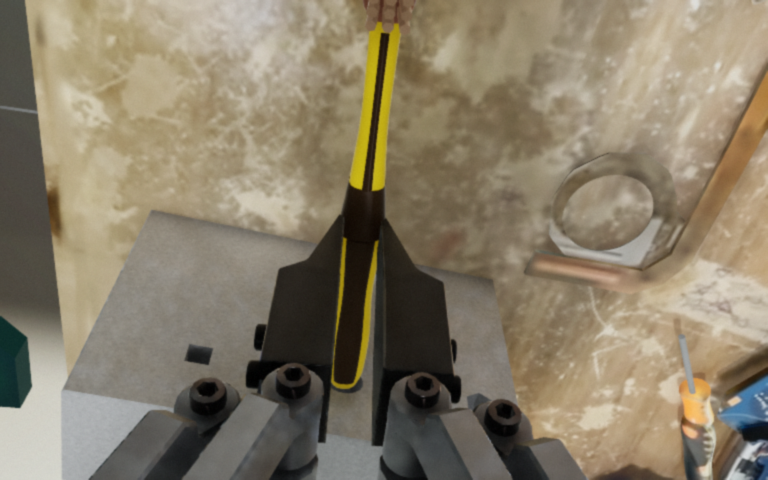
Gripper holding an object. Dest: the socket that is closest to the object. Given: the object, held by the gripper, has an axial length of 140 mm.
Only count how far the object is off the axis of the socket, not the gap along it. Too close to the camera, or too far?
Too close.
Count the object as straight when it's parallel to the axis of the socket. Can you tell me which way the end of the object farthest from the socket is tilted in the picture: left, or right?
Left
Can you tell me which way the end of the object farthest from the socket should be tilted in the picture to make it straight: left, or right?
Right
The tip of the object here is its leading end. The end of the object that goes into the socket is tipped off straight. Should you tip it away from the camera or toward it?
toward
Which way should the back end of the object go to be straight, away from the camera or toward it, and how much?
Away from the camera, 9 degrees.
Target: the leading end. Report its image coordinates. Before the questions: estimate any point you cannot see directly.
(342, 385)
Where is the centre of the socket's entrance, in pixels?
(343, 380)
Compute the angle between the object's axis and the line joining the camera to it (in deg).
36
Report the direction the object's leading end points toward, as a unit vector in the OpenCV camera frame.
[-0.11, 0.73, 0.68]
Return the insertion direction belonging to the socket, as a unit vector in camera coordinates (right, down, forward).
[-0.25, 0.79, 0.56]
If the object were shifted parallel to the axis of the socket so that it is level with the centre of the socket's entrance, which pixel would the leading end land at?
(342, 388)
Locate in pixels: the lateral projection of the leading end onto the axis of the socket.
(344, 377)
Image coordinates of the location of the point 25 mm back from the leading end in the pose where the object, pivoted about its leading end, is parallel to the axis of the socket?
(361, 326)
